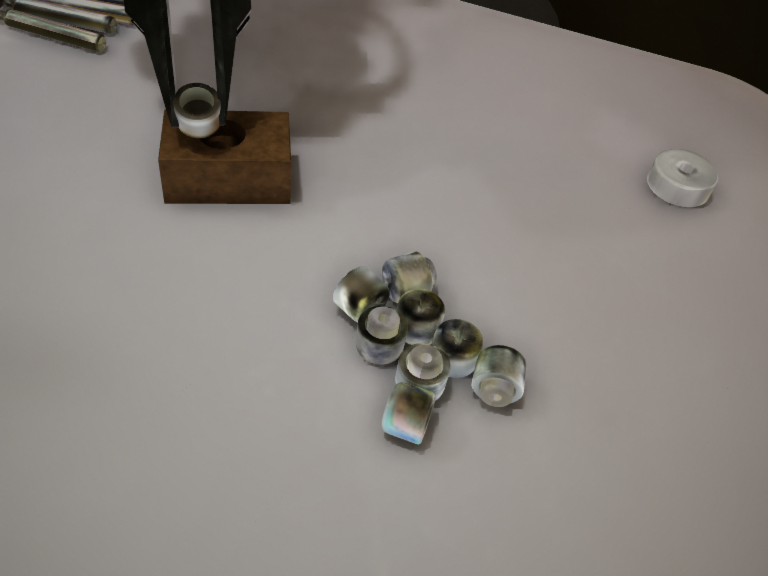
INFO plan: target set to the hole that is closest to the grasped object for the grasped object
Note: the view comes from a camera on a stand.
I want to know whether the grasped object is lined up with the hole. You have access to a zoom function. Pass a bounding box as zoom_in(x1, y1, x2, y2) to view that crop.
zoom_in(100, 70, 260, 230)
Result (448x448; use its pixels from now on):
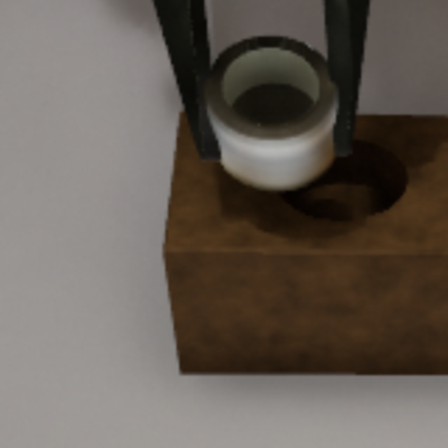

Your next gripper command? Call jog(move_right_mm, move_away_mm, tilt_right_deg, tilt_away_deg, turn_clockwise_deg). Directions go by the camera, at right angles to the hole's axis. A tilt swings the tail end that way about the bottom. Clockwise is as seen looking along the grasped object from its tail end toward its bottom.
jog(7.2, 1.7, 1, 17, 0)
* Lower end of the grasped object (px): [277, 147]
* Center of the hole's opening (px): [341, 178]
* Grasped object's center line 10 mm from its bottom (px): [271, 95]
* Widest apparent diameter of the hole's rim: 133 px
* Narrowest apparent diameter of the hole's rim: 82 px
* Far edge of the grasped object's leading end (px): [274, 97]
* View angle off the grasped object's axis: 36°
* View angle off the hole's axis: 52°
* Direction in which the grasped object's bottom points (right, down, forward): [-0.15, 0.40, 0.90]
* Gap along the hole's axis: 6 mm
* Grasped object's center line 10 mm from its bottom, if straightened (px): [271, 76]
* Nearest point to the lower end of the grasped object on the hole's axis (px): [338, 136]
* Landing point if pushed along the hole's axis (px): [281, 189]
